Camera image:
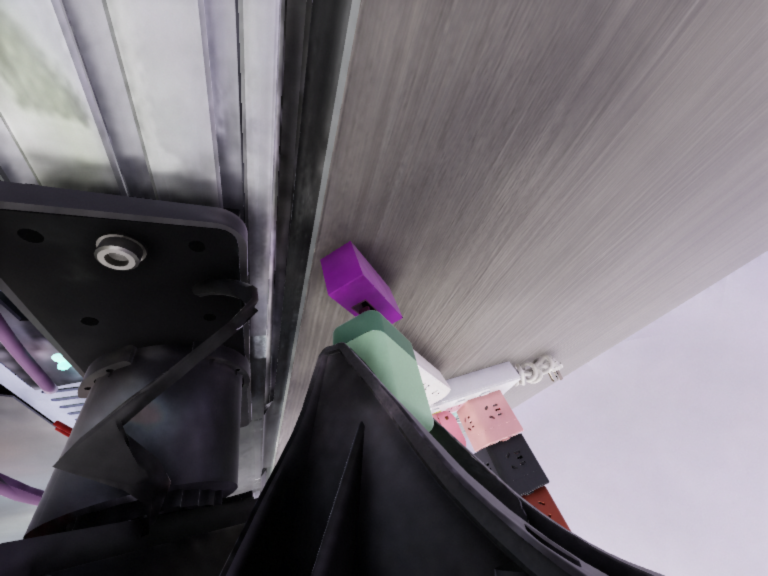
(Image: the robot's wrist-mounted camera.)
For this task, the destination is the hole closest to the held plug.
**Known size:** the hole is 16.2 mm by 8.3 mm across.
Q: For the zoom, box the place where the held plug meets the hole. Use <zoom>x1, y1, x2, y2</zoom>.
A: <zoom>310, 270, 460, 420</zoom>
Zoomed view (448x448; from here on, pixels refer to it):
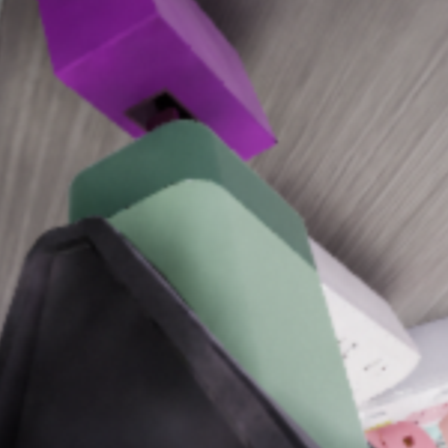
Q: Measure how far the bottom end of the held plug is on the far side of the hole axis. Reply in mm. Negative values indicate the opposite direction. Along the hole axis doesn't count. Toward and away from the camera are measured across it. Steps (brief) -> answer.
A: Leading end at (180, 132), hole at (168, 121)
Gap along the axis ≈ 3.3 mm
Pushed straight in, it lands at (175, 118)
Its miss has a component of 0.0 px toward the camera
Scale that way ≈ 3.06 px/mm
Offset = 0.0 / 3.06 = 0.0 mm
Answer: 0.0
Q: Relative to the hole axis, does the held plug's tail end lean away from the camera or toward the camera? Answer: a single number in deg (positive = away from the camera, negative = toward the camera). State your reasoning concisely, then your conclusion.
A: If it were straight, the held plug would be seen about 55° from end-on
It's seen about 48° from end-on
Its tail end leans 55 - 48 = 7° toward the camera, so its leading end points away from the camera
Answer: -7
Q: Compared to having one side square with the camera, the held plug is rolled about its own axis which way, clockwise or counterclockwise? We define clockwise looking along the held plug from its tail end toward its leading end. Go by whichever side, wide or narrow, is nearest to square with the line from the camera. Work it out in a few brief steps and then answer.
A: Across its leading end, its midline runs from (166, 139) to (194, 124)
Square to the camera, that would run from (164, 135) to (197, 129)
So it's rolled about 28° counterclockwise
Answer: counterclockwise
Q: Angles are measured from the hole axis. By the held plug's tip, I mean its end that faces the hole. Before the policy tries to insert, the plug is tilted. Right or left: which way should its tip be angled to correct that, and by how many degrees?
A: Left, 8 degrees
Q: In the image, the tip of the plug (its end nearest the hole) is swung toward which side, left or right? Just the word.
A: right
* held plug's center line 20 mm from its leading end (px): (194, 219)
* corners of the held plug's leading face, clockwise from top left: (144, 120), (173, 104), (214, 143), (187, 158)
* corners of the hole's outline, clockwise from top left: (127, 113), (166, 91), (205, 128), (169, 148)
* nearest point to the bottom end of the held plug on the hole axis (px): (172, 135)
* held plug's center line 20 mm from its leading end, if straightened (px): (212, 223)
